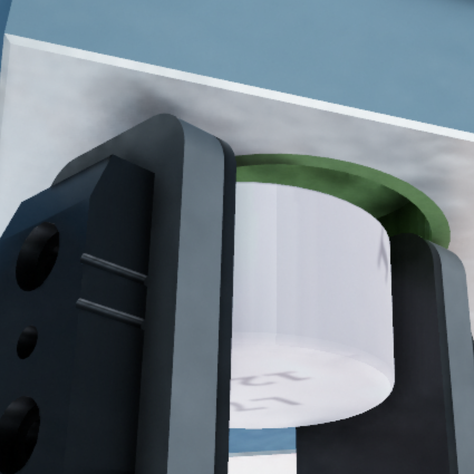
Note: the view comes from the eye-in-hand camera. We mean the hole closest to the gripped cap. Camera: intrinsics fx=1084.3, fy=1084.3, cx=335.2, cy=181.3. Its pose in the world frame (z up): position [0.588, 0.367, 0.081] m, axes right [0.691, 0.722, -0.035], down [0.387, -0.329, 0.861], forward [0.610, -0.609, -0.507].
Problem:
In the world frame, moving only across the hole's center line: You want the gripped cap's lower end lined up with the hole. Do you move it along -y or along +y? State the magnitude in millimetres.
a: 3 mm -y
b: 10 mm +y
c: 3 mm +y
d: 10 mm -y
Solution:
a

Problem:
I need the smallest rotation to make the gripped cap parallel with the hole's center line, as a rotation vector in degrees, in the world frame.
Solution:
[-1, -4, 0]

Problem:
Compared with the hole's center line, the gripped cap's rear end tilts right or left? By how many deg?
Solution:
right, 2.5°

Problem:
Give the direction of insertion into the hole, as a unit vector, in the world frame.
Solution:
[0.00, 0.00, -1.00]

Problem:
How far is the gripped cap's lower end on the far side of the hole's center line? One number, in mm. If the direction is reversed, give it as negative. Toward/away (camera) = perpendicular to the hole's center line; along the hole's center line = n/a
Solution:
-9

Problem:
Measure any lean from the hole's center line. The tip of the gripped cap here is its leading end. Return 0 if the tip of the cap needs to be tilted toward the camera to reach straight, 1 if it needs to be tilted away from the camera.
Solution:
1

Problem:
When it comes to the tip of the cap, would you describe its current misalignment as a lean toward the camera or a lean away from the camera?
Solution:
Toward
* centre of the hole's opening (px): (291, 237)
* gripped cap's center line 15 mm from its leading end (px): (243, 372)
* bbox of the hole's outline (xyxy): [149, 164, 431, 295]
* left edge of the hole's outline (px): (150, 227)
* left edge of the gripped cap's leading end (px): (105, 240)
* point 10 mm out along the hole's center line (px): (286, 311)
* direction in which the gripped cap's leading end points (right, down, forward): [0.00, -0.89, 0.46]

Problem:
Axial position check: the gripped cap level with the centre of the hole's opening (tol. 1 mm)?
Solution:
no
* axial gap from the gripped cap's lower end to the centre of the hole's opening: 6 mm
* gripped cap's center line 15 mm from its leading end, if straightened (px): (237, 370)
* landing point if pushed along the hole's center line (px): (252, 199)
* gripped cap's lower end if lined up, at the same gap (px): (288, 281)
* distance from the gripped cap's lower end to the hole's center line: 10 mm
